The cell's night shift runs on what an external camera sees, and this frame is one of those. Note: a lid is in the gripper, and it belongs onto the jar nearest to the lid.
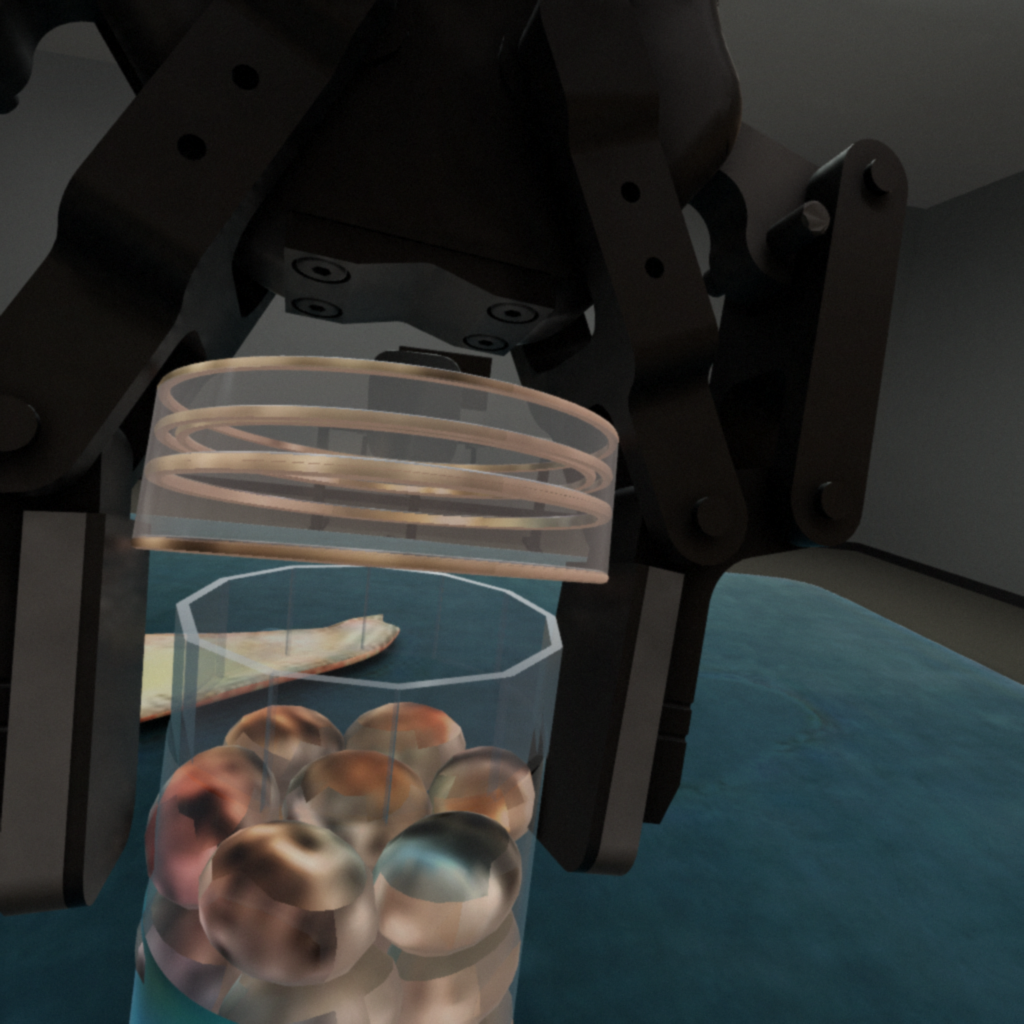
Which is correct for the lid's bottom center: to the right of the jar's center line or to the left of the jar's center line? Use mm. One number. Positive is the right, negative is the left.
-0.1

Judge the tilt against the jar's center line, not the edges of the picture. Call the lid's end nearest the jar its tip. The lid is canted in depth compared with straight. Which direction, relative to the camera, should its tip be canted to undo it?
Away from the camera

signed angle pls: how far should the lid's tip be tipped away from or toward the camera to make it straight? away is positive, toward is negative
+14°

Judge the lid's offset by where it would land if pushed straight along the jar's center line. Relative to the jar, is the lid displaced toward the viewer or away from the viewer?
Toward the viewer

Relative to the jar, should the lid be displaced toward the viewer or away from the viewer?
Away from the viewer

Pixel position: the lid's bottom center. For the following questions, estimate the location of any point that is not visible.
[384, 567]

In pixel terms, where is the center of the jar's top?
[380, 610]

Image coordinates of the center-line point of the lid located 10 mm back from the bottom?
[391, 487]

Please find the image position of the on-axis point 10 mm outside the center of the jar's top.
[387, 536]

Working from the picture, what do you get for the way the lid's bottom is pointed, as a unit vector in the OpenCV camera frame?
[-0.08, 0.99, -0.09]

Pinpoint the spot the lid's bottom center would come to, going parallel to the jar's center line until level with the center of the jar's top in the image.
[378, 622]

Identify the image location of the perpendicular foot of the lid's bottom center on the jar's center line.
[385, 558]
